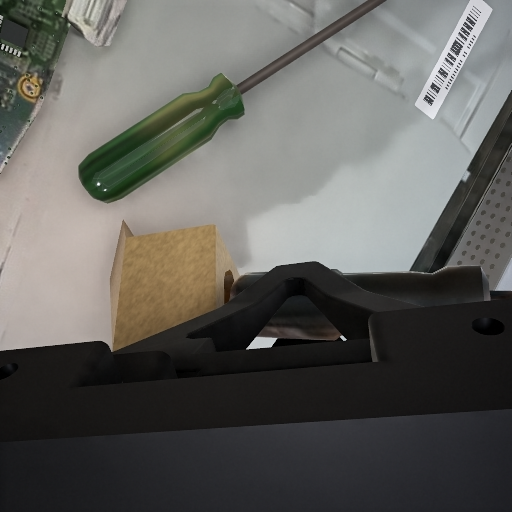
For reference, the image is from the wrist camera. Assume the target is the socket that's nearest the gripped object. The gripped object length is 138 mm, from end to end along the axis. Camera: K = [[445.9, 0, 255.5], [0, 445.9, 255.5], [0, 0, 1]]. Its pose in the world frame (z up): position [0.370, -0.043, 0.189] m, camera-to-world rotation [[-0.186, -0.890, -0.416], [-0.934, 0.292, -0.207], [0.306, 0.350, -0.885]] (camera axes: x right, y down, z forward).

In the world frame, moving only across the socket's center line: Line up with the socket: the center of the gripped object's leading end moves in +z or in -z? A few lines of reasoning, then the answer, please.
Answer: Move down in the image ≈ 0.5 mm, along [-0.86, 0.19, 0.47]
Move away from the camera ≈ 4.2 mm, along [-0.51, -0.32, -0.80]
z: 0.5 × 0.47 + 4.2 × -0.8 = -3.1 mm
Final answer: -z

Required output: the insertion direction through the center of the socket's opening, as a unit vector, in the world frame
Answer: [0.00, 0.93, -0.37]

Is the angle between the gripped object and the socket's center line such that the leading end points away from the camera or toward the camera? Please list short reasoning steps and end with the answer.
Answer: If it were straight, the gripped object would be seen about 79° from end-on
It's seen about 67° from end-on
Its tail end leans 79 - 67 = 12° toward the camera, so its leading end points away from the camera
Final answer: away

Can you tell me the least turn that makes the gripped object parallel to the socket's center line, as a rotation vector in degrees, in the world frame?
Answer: [13, 0, 0]

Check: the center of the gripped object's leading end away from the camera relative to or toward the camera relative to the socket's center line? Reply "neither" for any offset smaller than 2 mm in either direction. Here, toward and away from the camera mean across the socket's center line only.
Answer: toward

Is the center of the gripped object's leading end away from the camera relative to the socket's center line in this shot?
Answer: no

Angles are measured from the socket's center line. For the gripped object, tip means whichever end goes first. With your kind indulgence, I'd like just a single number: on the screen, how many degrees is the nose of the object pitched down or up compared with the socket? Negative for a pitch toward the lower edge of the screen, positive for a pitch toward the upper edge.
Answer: +6°

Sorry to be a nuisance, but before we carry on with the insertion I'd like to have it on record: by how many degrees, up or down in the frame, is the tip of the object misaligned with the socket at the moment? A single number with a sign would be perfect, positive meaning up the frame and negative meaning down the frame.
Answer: +6°

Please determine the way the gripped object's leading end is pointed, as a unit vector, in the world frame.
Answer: [0.00, 0.82, -0.57]

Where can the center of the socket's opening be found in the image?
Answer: [232, 305]

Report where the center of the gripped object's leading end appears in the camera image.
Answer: [236, 303]

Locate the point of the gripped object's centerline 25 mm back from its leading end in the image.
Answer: [309, 303]

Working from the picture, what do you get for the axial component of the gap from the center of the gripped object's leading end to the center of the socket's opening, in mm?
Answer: 2.3

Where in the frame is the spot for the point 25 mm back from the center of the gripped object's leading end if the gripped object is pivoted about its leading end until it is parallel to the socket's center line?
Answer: [310, 293]

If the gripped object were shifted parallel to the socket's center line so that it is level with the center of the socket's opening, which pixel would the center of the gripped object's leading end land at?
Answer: [229, 304]

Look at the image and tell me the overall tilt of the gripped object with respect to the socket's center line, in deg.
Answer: 13
